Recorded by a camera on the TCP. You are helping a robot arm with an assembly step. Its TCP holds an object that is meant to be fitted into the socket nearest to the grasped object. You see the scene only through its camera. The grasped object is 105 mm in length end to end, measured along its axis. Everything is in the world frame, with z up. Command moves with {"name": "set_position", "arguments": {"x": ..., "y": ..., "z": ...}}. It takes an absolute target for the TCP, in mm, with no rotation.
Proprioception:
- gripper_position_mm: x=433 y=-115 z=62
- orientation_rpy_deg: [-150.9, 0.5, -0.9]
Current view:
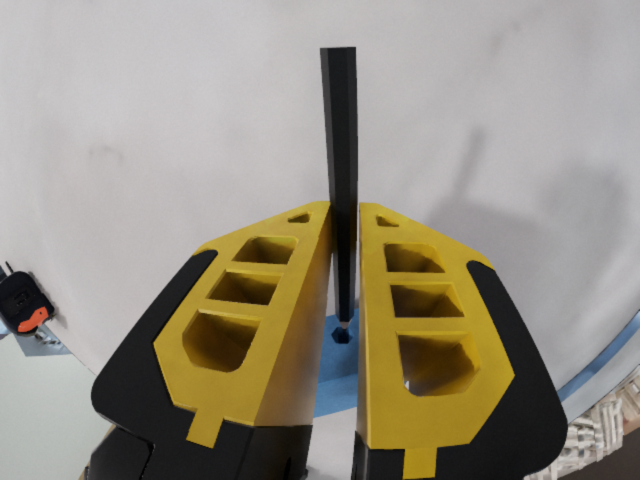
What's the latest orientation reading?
[-150.9, 0.5, -0.9]
